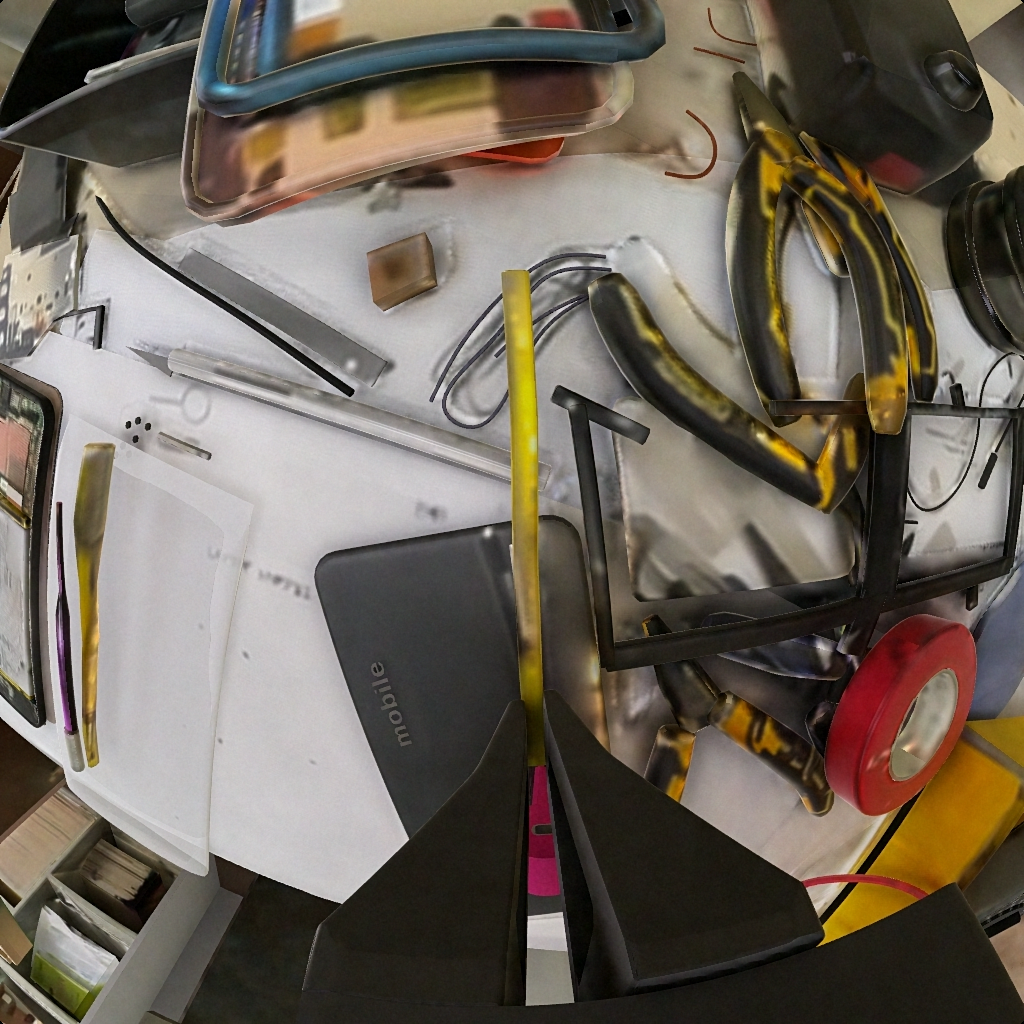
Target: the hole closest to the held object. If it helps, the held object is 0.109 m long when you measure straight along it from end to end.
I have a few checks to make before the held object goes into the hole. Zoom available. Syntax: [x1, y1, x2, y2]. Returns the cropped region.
[390, 660, 660, 930]
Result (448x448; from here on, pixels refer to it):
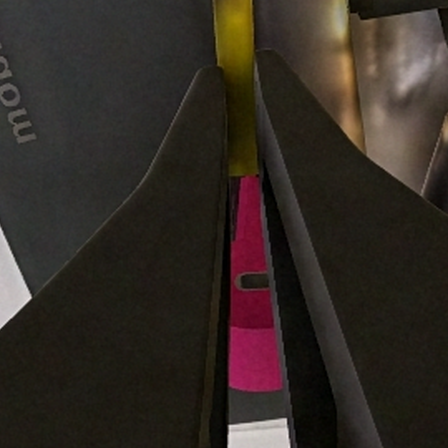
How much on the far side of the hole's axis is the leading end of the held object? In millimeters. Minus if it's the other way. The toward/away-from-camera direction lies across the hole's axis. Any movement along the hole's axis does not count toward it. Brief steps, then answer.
Leading end at (242, 172), hole at (258, 280)
Gap along the axis ≈ 23.8 mm
Pushed straight in, it lands at (249, 279)
Its miss has a component of 2.1 px away from the camera
Scale that way ≈ 4.18 px/mm
Offset = 2.1 / 4.18 = 0.5 mm
Answer: 0.5
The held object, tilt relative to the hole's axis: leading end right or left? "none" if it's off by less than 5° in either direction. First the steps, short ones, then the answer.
Leading end at (242, 172)
20 mm back along its center line: (239, 68)
If it were straight, that would be at (236, 60)
The difference has a component of 2.8 px right
At about 7.38 px/mm, that's 2.8 / 7.38 = 0.4 mm
Its tail end leans asin(0.4 / 20) = 1° that way, so its leading end points left
Answer: none
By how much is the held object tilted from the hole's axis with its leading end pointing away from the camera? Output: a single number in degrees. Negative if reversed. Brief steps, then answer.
If it were straight, the held object would be seen about 51° from end-on
It's seen about 45° from end-on
Its tail end leans 51 - 45 = 6° toward the camera, so its leading end points away from the camera
Answer: 6
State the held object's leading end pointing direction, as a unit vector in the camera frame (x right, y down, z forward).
[0.05, 0.96, 0.27]
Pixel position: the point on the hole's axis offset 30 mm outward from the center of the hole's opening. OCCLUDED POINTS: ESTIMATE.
(251, 141)
